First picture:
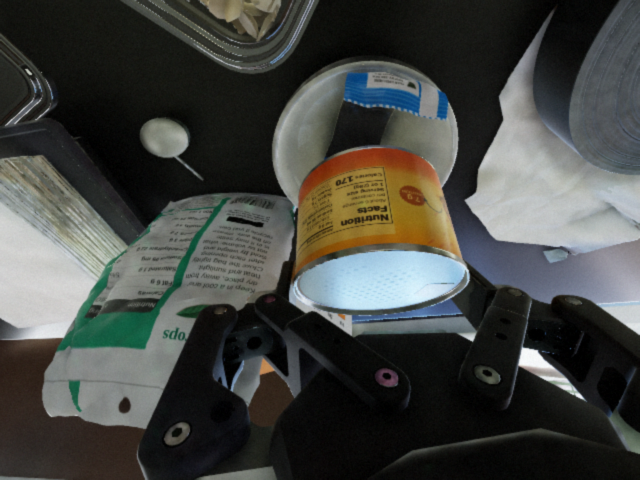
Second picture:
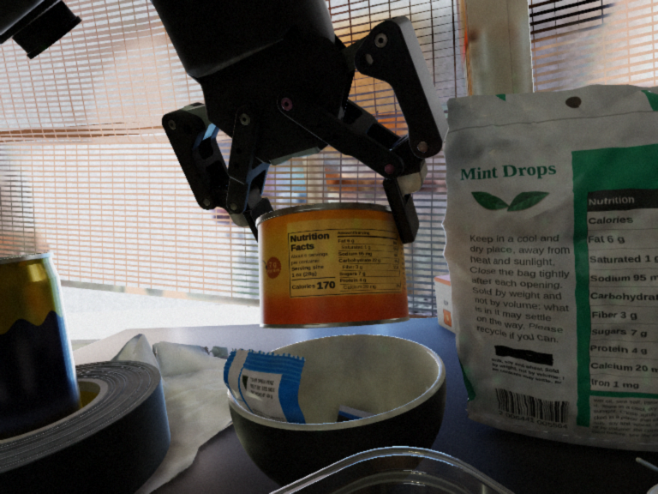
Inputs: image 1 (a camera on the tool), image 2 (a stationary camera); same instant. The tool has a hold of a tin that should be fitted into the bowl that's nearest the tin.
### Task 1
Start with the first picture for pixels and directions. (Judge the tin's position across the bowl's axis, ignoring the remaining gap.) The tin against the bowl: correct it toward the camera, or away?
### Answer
toward the camera
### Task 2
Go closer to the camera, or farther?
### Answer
Closer.
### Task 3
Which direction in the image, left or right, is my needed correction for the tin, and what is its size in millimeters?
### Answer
Left, 1.1 mm
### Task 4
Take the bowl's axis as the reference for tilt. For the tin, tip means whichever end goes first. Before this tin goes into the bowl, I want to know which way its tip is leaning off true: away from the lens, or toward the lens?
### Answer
Toward the lens
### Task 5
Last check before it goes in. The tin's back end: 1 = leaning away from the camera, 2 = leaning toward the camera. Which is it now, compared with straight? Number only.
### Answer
1
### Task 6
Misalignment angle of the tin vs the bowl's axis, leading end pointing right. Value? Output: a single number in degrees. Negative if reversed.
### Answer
-0.7
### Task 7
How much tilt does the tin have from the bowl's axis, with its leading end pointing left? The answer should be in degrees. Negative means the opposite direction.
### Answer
+0.7
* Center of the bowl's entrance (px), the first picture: [361, 165]
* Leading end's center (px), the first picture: [366, 199]
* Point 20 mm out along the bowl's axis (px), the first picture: [363, 182]
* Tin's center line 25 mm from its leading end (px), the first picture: [370, 233]
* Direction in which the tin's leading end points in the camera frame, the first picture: [0.00, -0.86, 0.52]
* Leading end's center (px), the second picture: [334, 323]
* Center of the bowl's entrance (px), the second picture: [335, 368]
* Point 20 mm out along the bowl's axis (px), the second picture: [331, 333]
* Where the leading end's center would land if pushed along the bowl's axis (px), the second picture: [338, 360]
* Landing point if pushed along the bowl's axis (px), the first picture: [364, 178]
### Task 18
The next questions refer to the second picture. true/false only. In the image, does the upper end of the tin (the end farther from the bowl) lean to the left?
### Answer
false
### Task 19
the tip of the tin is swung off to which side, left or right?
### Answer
left
